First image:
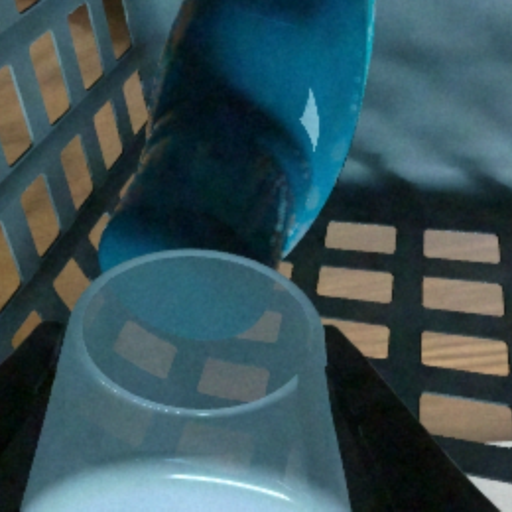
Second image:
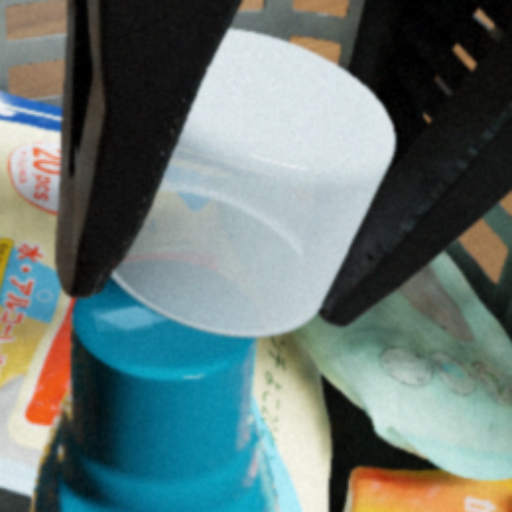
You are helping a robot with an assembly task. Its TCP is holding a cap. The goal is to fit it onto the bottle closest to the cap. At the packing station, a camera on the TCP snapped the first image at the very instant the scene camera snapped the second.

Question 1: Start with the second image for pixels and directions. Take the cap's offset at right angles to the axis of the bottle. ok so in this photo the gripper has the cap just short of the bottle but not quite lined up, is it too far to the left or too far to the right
too far to the right

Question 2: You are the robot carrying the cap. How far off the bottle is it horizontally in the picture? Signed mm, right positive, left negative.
+5 mm

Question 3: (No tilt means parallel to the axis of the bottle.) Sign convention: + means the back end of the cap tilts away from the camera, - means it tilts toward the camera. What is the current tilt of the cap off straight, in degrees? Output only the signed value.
+2

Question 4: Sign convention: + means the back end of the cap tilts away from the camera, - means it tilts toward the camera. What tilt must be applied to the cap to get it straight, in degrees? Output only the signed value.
-2

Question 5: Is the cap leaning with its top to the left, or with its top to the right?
Top to the right

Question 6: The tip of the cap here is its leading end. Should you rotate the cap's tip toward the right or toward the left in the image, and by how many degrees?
Toward the right, 14°

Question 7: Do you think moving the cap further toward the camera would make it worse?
No
